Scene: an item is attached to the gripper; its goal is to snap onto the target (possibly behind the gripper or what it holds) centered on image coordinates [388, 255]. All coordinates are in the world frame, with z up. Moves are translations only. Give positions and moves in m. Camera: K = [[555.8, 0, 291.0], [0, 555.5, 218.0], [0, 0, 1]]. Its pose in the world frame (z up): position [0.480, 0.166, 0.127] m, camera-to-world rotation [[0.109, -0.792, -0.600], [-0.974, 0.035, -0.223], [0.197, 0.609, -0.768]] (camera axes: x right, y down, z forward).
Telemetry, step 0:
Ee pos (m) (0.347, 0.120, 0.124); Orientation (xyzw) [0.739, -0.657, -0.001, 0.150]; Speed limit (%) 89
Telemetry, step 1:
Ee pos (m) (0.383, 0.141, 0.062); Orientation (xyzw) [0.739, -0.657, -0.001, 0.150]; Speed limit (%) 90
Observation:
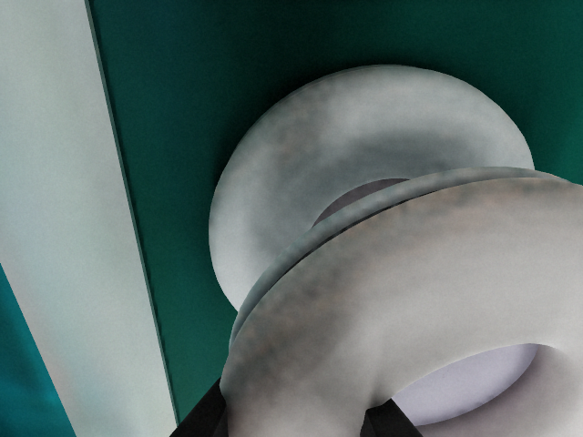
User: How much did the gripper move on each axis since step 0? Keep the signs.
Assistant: (0.036, 0.021, -0.062)
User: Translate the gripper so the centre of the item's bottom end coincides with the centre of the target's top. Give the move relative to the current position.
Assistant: (-0.006, -0.004, -0.032)
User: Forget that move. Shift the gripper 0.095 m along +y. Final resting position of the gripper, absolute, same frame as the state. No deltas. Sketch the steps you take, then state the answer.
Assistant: Now at (0.383, 0.141, 0.062)
Move by (0.000, 0.095, 0.000)
x: 0.383 + 0.000 = 0.383
y: 0.141 + 0.095 = 0.236
z: 0.062 + 0.000 = 0.062
Final answer: (0.383, 0.236, 0.062)
